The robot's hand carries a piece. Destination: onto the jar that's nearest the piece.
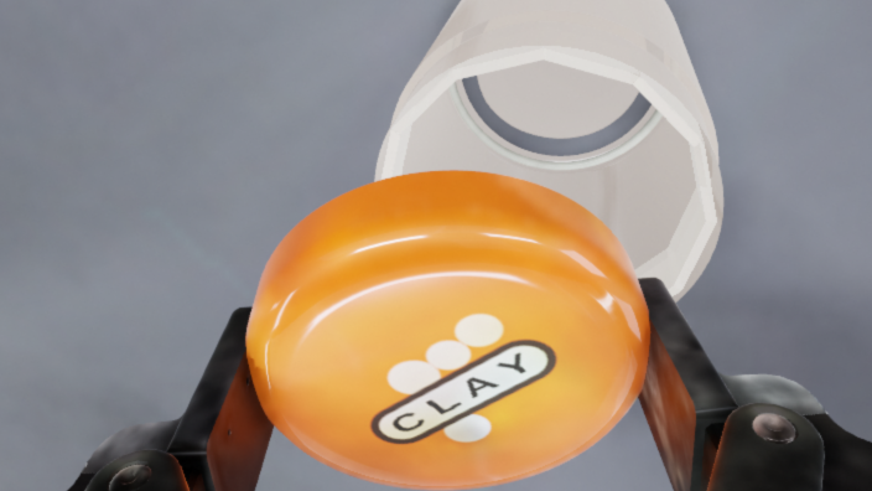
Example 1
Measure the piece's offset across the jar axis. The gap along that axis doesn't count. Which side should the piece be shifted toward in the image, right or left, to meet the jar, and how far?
Right, 12.8 mm

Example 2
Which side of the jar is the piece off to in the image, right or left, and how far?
Left, 12.8 mm

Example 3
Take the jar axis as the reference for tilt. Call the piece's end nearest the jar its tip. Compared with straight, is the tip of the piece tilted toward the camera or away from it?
The tip is tilted 5.1° toward the camera.

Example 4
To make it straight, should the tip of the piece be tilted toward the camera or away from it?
The tip should be tilted 5.1° away from the camera.

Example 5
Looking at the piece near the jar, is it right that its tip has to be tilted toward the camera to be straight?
No

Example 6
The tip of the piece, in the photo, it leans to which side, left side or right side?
left

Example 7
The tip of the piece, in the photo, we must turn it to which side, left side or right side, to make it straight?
right

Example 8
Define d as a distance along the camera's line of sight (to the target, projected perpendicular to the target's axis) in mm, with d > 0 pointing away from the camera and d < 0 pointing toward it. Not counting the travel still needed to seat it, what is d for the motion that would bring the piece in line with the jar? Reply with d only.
-19.7

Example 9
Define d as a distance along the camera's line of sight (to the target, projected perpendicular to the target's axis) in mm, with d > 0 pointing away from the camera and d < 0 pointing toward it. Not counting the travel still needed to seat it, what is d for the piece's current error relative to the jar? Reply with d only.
19.7
